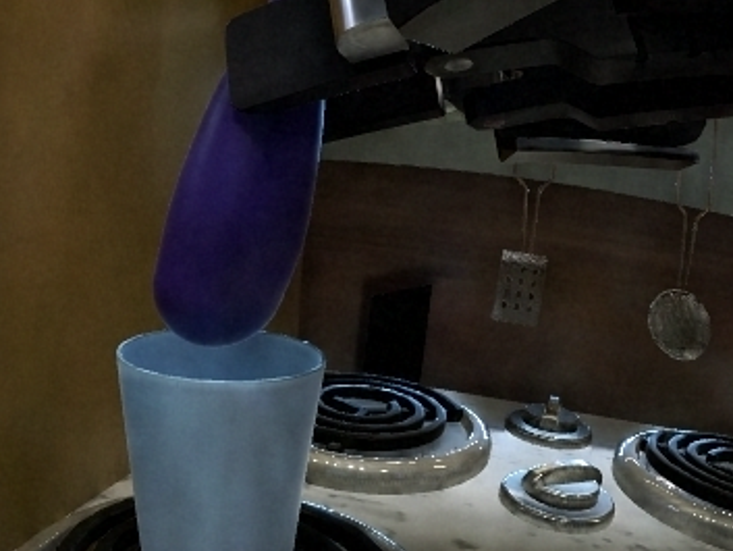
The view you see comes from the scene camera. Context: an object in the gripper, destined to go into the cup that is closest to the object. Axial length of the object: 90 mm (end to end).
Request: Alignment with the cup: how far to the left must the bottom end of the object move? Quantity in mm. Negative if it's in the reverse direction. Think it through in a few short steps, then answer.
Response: Lower end at (201, 343), cup at (221, 350)
Gap along the axis ≈ 0.6 mm
Pushed straight in, it lands at (201, 346)
Its miss has a component of 20.4 px to the left
Scale that way ≈ 4.29 px/mm
Offset = 20.4 / 4.29 = 4.8 mm
Answer: -4.8
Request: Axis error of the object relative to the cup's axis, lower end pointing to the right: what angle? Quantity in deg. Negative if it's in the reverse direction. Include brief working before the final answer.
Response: Lower end at (201, 343)
50 mm back along its center line: (256, 132)
If it were straight, that would be at (213, 127)
The difference has a component of 44.0 px to the right
At about 4.52 px/mm, that's 44.0 / 4.52 = 9.7 mm
Its rear end leans asin(9.7 / 50) = 11° that way, so its lower end points to the left
Answer: -11
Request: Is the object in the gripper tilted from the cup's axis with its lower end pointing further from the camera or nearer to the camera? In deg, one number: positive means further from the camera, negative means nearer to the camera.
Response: 4
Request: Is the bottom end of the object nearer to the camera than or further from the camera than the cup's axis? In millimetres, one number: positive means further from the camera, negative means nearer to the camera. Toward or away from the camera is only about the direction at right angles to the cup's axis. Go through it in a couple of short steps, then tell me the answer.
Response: Lower end at (201, 343), cup at (221, 350)
Gap along the axis ≈ 0.6 mm
Pushed straight in, it lands at (201, 346)
Its miss has a component of 3.5 px further from the camera
Scale that way ≈ 1.07 px/mm
Offset = 3.5 / 1.07 = 3.3 mm
Answer: 3.3
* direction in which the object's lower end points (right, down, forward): [-0.28, 0.91, 0.31]
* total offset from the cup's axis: 5.8 mm
